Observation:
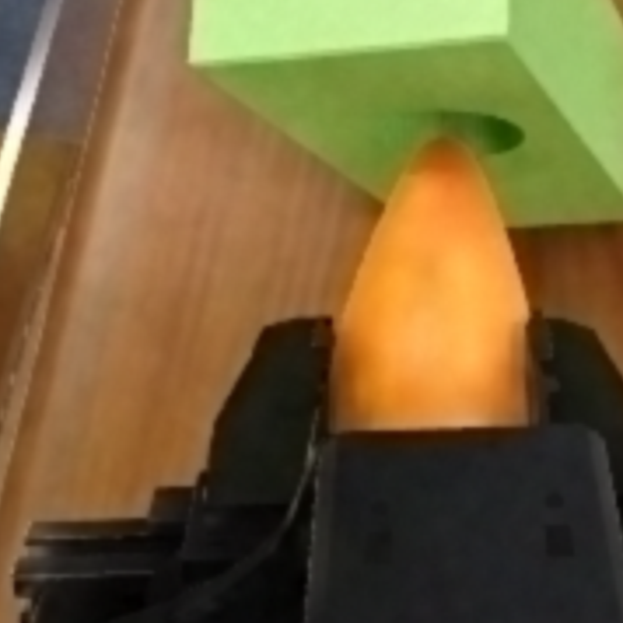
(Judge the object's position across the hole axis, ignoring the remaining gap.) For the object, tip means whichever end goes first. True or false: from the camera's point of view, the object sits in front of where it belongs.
True
